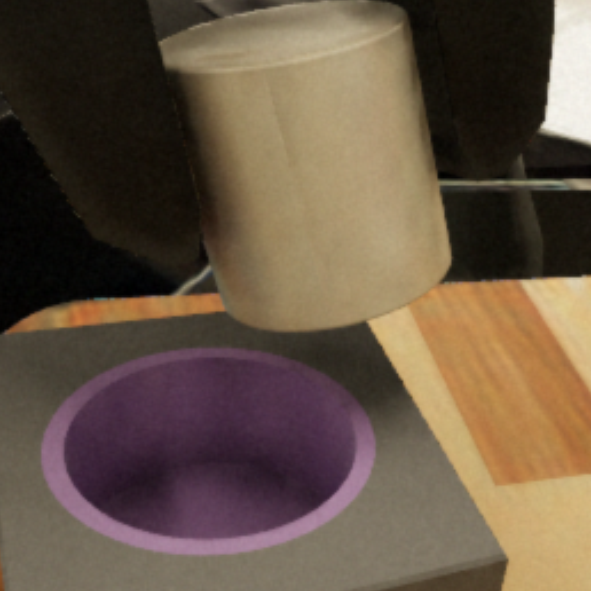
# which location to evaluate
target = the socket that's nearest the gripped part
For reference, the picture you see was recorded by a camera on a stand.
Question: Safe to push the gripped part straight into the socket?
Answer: No. Swing the gripped part's top 16° right and 8° closer to the camera, pivoting on its lower end. Shift the gripped part 13.3 mm left and 14.6 mm closer to the camera. Then slide it straight in.
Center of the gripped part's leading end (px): (339, 277)
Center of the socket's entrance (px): (216, 439)
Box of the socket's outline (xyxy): [64, 357, 356, 539]
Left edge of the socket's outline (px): (65, 435)
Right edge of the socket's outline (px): (356, 442)
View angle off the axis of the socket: 50°
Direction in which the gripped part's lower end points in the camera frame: [0.11, 0.86, 0.50]
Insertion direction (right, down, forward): [-0.19, 0.81, 0.56]
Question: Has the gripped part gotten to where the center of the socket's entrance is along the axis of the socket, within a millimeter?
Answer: No
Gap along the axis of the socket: 14.4 mm
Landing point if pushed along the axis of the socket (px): (331, 370)
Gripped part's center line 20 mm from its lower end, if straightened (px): (351, 127)
